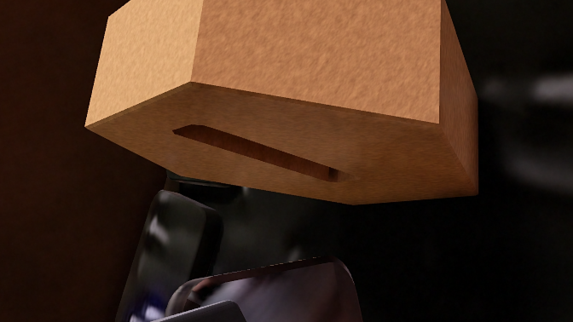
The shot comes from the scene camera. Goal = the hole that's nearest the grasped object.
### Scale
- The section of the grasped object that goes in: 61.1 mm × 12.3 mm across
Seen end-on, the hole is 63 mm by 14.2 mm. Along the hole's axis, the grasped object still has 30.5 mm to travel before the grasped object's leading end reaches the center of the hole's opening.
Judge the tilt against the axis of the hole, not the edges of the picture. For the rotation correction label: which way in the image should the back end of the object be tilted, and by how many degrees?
Left, 16.0°

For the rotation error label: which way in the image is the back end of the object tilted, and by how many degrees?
Right, 16.0°

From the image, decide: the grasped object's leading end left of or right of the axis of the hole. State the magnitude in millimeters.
0 mm

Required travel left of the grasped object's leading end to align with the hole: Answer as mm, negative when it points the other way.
0

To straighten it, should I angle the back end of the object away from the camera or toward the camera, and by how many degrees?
Toward the camera, 3.4 degrees

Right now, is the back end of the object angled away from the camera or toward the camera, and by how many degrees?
Away from the camera, 3.4 degrees
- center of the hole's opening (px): (275, 157)
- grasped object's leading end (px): (264, 266)
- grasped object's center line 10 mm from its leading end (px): (271, 303)
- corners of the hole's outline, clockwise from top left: (167, 131), (197, 122), (365, 179), (332, 183)
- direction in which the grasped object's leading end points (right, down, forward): [-0.18, -0.96, 0.22]
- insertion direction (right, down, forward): [0.10, -0.95, 0.29]
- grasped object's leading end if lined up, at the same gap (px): (264, 265)
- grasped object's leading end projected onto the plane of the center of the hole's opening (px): (276, 158)
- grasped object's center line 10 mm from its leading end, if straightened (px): (260, 304)
